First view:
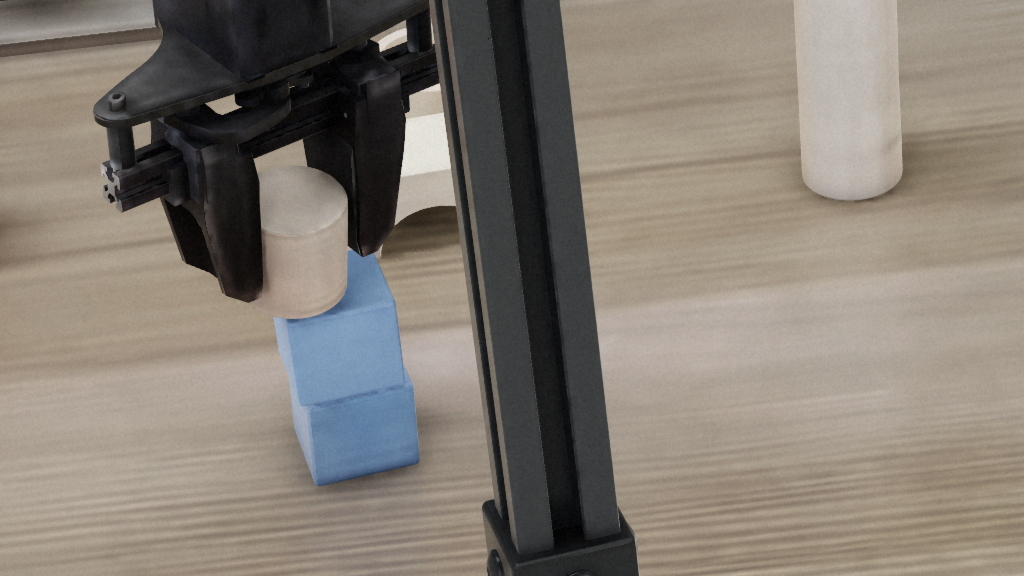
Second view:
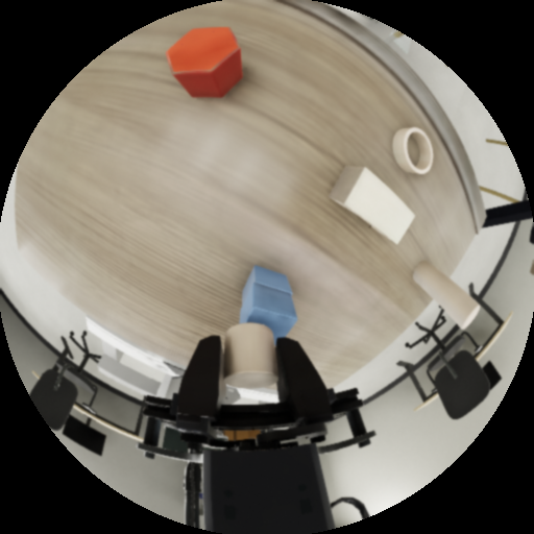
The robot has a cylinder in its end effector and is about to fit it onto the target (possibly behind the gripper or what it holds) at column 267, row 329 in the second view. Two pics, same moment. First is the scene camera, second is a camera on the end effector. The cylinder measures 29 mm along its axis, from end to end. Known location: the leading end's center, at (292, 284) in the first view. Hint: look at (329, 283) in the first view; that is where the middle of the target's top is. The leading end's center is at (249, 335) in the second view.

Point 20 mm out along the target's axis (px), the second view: (270, 356)
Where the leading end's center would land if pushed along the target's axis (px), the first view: (294, 299)
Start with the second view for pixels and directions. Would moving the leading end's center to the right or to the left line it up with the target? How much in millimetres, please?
Right, 11.3 mm
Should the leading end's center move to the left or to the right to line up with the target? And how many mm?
Right, 11.3 mm
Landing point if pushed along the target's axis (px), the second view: (249, 330)
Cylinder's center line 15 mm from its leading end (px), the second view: (250, 358)
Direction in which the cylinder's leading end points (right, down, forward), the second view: [-0.09, -0.60, 0.79]
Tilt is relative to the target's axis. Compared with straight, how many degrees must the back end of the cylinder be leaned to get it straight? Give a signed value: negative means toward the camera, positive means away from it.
-8.3°
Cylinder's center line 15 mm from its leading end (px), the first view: (292, 241)
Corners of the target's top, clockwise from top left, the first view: (264, 265), (371, 243), (396, 300), (287, 323)
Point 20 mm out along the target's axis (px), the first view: (322, 220)
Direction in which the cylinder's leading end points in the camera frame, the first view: [-0.03, 0.76, 0.65]
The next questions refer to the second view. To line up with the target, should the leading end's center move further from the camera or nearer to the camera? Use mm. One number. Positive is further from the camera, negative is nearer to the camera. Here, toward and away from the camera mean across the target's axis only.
0.7
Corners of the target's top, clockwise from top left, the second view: (253, 307), (299, 319), (278, 347), (237, 338)
